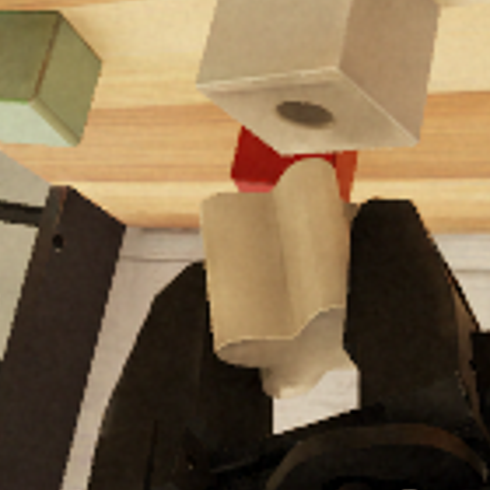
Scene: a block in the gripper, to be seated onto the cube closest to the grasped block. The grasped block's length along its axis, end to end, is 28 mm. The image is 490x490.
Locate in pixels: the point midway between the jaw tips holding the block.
(309, 273)
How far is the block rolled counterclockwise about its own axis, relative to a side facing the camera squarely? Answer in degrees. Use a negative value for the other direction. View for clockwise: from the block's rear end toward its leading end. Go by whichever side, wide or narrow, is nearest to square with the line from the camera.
21
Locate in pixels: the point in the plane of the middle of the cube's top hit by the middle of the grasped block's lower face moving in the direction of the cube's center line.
(307, 117)
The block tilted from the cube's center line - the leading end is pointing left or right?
left
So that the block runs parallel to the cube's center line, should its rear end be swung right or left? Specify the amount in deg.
left, 17°
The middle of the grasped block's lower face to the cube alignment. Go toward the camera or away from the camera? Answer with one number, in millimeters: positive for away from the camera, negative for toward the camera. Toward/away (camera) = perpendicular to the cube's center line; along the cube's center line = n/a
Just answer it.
0.0
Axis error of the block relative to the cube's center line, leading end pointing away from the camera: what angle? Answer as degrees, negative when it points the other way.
17
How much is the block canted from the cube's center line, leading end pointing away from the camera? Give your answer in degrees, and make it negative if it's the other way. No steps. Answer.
17
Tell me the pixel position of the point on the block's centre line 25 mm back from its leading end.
(309, 339)
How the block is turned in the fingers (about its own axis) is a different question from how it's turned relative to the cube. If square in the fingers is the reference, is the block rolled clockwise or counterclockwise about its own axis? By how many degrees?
0°
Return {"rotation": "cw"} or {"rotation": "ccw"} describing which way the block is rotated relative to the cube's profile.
{"rotation": "cw"}
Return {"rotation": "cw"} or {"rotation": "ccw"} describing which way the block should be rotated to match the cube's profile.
{"rotation": "ccw"}
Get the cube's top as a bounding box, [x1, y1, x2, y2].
[189, 70, 421, 157]
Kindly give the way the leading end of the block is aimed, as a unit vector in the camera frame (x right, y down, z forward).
[-0.12, -0.78, 0.62]
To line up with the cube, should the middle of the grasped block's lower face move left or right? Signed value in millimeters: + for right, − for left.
0.0
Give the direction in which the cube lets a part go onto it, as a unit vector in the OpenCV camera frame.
[0.20, -0.90, 0.38]
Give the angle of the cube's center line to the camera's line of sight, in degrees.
66°
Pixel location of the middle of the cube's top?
(307, 117)
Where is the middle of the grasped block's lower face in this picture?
(287, 211)
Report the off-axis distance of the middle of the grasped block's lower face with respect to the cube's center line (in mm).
0.0 mm
